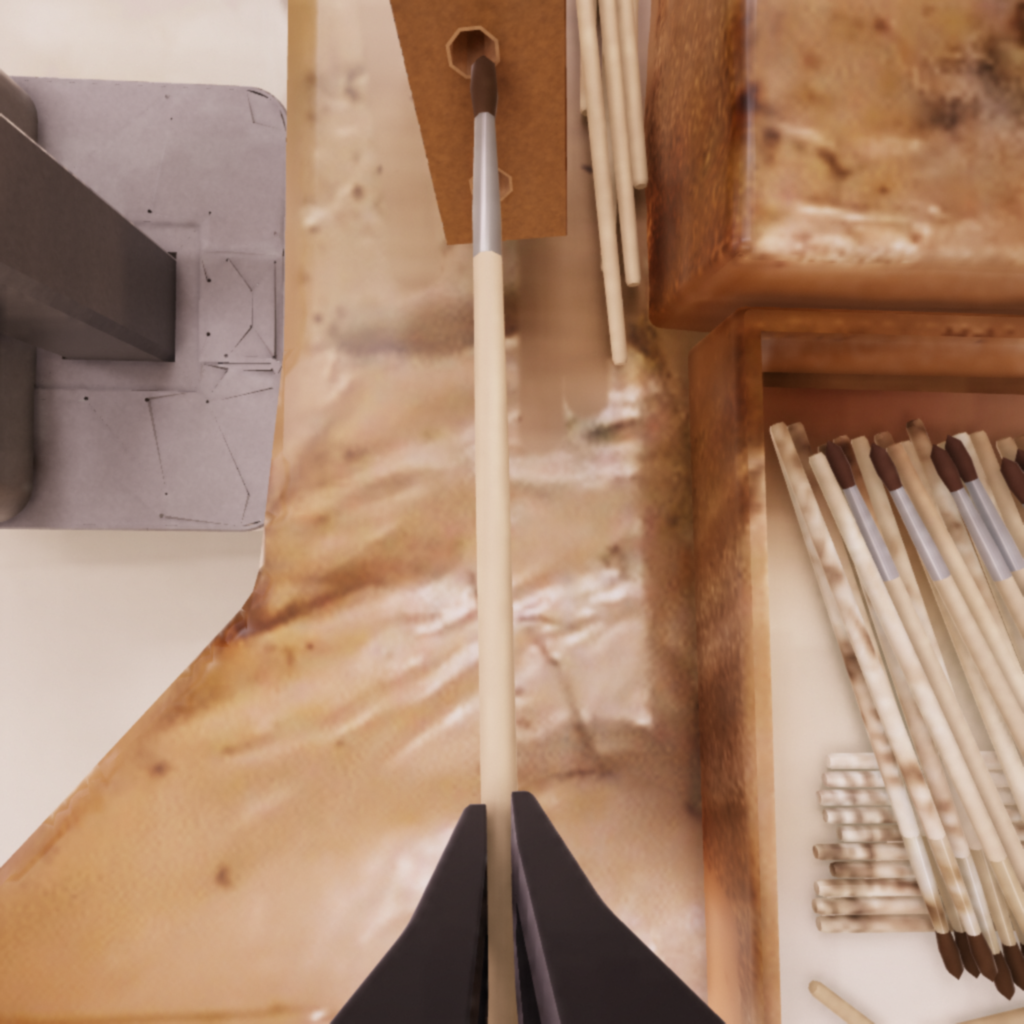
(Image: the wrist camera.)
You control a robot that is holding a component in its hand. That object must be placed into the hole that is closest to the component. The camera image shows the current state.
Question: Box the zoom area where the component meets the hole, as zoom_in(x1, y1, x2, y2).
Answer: zoom_in(420, 0, 560, 140)
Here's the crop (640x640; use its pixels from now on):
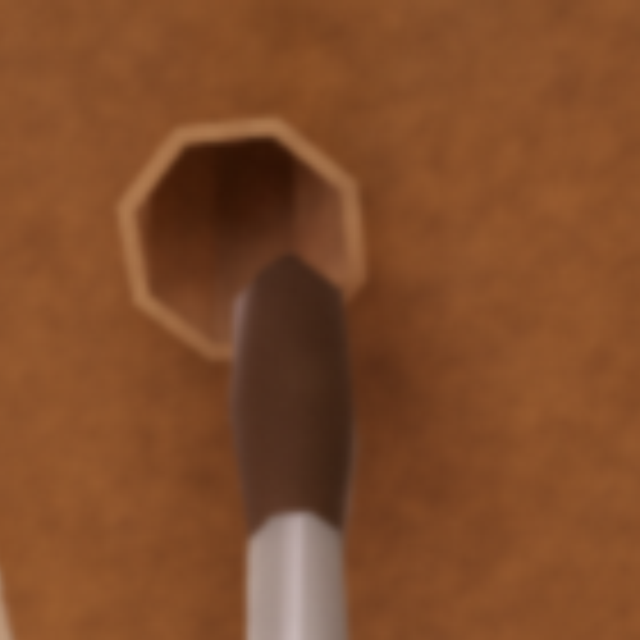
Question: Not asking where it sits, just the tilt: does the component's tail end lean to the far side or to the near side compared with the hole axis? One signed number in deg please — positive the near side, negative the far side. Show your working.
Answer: If it were straight, the component would be seen about 35° from end-on
It's seen about 40° from end-on
Its tail end leans 40 - 35 = 5° to the far side, so its leading end points to the near side
So: -5
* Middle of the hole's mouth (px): (243,243)
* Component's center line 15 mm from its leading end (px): (296,497)
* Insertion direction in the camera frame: [-0.03, -0.94, 0.35]
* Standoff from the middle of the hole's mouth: 1.4 mm
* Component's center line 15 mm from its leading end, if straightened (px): (294,473)
